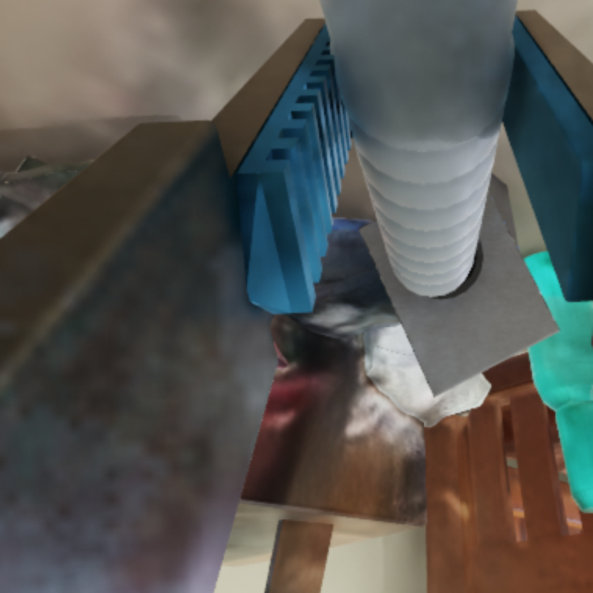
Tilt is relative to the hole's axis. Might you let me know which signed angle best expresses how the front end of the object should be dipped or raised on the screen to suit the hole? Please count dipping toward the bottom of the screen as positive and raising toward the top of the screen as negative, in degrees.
-17°
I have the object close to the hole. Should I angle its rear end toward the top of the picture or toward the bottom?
Bottom
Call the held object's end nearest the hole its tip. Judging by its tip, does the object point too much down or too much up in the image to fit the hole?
down
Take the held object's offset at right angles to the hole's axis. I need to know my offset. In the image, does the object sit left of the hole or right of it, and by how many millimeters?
Left of it, 2.8 mm
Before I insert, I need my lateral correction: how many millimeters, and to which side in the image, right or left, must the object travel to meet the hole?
2.8 mm, right
